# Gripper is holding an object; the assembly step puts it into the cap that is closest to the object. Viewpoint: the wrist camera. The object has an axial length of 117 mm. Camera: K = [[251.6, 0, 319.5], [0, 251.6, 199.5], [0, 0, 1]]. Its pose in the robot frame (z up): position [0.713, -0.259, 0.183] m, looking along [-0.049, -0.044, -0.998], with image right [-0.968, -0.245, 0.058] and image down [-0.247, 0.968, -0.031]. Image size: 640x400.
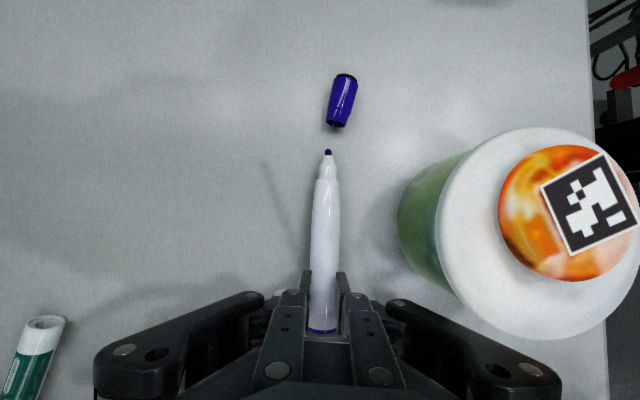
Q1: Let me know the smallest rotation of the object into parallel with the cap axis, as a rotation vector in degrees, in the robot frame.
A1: [-5, 0, -12]
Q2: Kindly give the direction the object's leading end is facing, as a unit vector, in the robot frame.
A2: [0.20, -0.98, -0.10]
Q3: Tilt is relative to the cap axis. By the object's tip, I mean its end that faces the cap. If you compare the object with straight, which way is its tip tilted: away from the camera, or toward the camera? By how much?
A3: Away from the camera, 5.2 degrees
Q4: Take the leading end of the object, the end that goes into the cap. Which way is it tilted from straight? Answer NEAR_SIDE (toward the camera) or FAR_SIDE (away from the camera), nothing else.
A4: FAR_SIDE
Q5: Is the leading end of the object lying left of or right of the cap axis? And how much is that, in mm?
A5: 0 mm
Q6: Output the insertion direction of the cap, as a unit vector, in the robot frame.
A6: [0.00, -1.00, 0.00]
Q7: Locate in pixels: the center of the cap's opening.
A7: (335,123)
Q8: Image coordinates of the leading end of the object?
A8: (328,149)
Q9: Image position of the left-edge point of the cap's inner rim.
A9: (326,121)
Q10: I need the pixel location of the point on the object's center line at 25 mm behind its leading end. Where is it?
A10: (326,185)
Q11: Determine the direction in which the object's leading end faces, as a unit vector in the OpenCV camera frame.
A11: [0.04, -0.99, 0.13]
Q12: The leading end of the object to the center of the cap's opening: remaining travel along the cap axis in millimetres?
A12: 19 mm
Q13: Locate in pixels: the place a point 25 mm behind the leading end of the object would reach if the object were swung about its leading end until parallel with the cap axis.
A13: (319,184)
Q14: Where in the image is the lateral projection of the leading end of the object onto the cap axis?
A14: (328,150)
